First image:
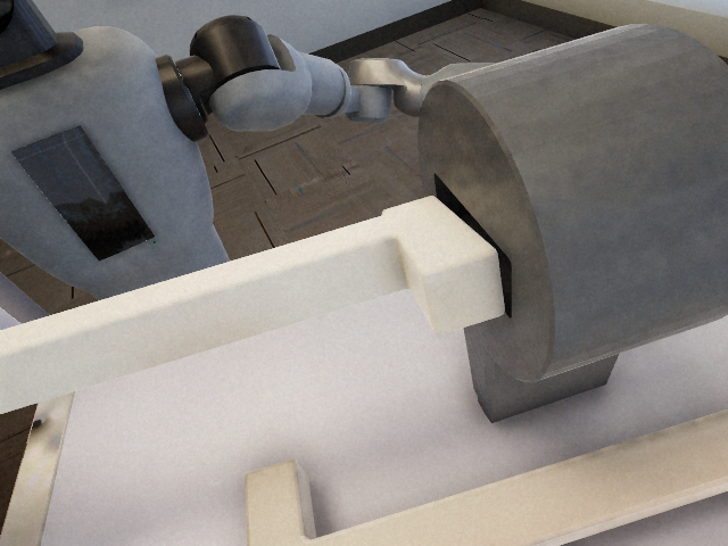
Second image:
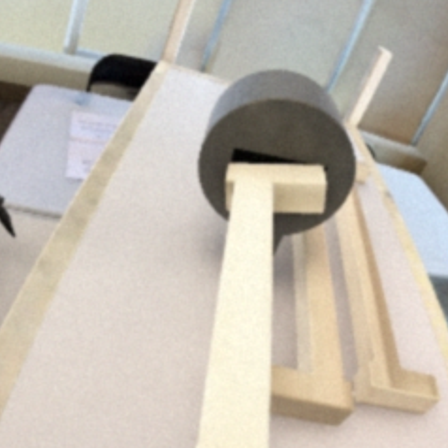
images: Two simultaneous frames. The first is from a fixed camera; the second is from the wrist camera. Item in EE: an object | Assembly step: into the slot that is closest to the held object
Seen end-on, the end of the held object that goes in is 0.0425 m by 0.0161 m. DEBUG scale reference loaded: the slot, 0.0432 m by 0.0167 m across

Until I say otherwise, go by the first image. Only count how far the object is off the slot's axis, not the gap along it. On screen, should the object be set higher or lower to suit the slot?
higher
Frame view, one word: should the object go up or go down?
up
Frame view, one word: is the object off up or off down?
down
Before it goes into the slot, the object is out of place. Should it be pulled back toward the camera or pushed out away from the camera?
Pulled back
